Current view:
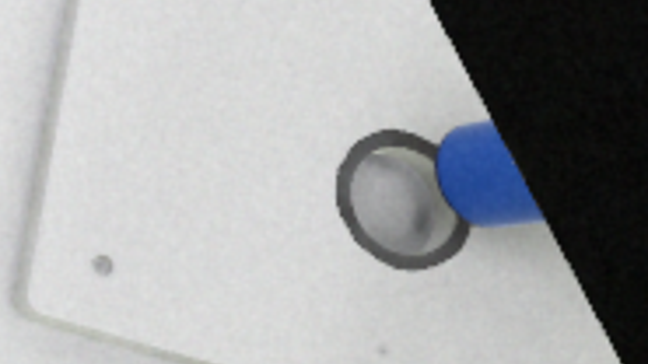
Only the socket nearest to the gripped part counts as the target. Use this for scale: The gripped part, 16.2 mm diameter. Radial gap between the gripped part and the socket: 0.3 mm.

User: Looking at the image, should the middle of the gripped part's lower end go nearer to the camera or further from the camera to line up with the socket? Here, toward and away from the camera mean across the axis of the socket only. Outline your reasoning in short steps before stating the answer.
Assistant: Leading end at [478, 175], socket at [404, 200]
Gap along the axis ≈ 9.1 mm
Pushed straight in, it lands at [451, 183]
Its miss has a component of 49.5 px further from the camera
Scale that way ≈ 5.97 px/mm
Offset = 49.5 / 5.97 = 8.3 mm
Answer: nearer

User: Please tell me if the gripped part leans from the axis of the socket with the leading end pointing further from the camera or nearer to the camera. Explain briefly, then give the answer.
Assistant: If it were straight, the gripped part would be seen about 28° from end-on
It's seen about 39° from end-on
Its tail end leans 39 - 28 = 11° further from the camera, so its leading end points nearer to the camera
Answer: nearer

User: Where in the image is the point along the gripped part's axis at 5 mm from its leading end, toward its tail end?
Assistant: [500, 172]

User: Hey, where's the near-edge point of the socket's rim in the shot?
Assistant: [355, 214]

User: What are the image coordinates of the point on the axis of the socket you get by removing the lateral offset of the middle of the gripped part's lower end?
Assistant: [431, 193]

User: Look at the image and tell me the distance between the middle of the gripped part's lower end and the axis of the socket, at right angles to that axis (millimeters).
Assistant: 8.3 mm
